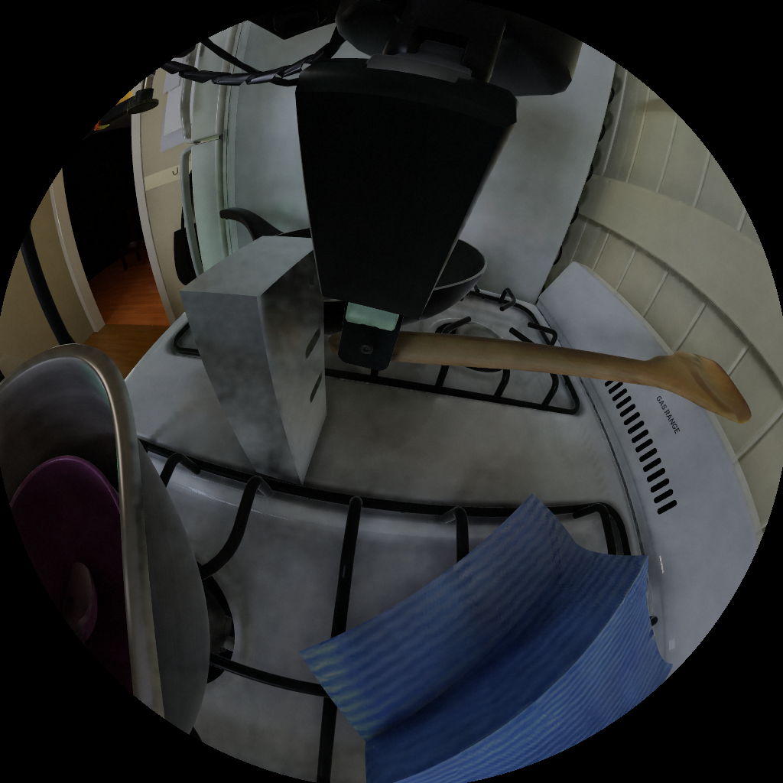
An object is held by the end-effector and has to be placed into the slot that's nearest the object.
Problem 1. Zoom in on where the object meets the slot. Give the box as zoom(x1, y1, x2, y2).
zoom(270, 230, 510, 470)
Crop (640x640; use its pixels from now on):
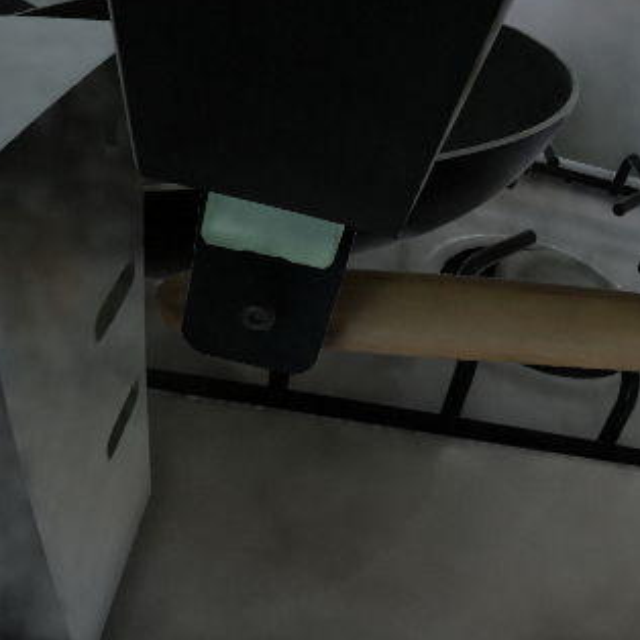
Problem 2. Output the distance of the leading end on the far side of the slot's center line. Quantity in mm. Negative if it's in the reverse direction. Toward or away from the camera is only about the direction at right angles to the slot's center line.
-1.2
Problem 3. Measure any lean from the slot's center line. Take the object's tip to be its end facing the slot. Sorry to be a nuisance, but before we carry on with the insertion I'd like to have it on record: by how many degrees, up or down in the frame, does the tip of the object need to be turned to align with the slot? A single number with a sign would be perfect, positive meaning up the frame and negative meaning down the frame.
+8°
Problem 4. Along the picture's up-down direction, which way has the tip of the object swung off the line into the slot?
Downward
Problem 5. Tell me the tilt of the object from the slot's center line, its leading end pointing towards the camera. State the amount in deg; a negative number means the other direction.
-7
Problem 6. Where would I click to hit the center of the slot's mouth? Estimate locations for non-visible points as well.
(115, 298)
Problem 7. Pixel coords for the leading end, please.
(160, 299)
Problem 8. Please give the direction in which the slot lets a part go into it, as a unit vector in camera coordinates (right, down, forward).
[-0.98, -0.20, -0.01]
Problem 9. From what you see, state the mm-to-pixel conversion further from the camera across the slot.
1.6
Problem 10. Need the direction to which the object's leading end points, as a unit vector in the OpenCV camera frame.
[-0.99, -0.07, 0.12]
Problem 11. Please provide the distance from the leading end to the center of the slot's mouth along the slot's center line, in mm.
8.8 mm
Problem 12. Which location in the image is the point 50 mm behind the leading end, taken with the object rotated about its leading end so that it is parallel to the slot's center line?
(429, 352)
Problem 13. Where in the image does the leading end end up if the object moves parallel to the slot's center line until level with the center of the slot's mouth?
(115, 291)
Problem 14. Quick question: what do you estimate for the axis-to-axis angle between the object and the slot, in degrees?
11°
